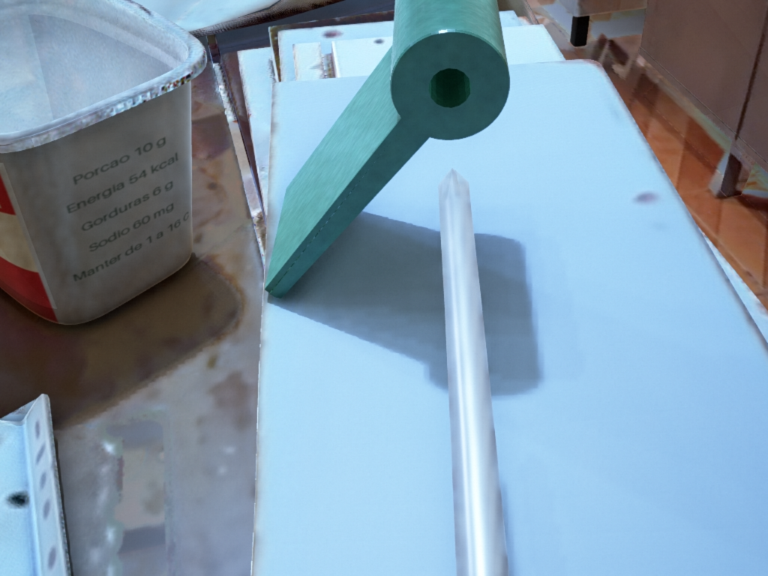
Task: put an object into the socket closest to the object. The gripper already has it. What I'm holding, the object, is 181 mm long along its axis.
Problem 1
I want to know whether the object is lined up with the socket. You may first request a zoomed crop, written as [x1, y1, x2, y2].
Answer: [280, 0, 600, 320]
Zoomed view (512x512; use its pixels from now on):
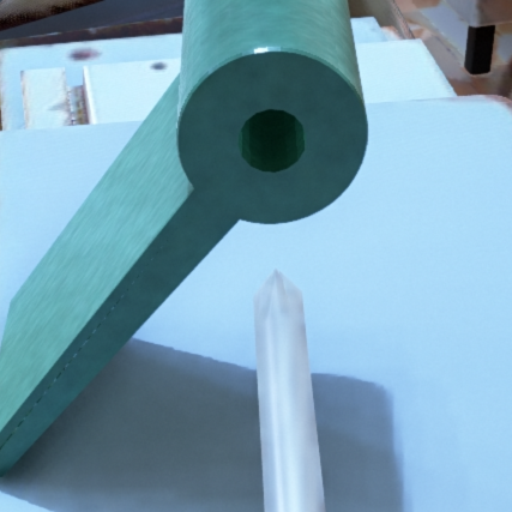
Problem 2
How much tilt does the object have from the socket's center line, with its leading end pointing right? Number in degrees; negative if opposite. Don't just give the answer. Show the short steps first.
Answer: Leading end at (275, 271)
30 mm back along its center line: (288, 444)
If it were straight, that would be at (284, 456)
The difference has a component of 4.1 px right
At about 11.72 px/mm, that's 4.1 / 11.72 = 0.3 mm
Its back end leans asin(0.3 / 30) = 1° that way, so its leading end points left
Final answer: -1
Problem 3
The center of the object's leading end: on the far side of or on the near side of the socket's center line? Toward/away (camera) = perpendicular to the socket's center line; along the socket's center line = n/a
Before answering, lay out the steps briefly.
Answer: Leading end at (275, 271), socket at (272, 141)
Gap along the axis ≈ 22.6 mm
Pushed straight in, it lands at (270, 167)
Its miss has a component of 25.7 px to the far side
Scale that way ≈ 8.0 px/mm
Offset = 25.7 / 8.0 = 3.2 mm
Final answer: Far side
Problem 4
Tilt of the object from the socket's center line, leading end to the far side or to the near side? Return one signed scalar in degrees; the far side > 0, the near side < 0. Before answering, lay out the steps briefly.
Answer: If it were straight, the object would be seen about 32° from end-on
It's seen about 29° from end-on
Its back end leans 32 - 29 = 3° to the near side, so its leading end points to the far side
Final answer: 3
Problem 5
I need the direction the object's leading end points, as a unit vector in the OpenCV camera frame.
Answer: [0.03, -0.60, 0.80]
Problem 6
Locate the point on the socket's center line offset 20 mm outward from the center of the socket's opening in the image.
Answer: (276, 231)
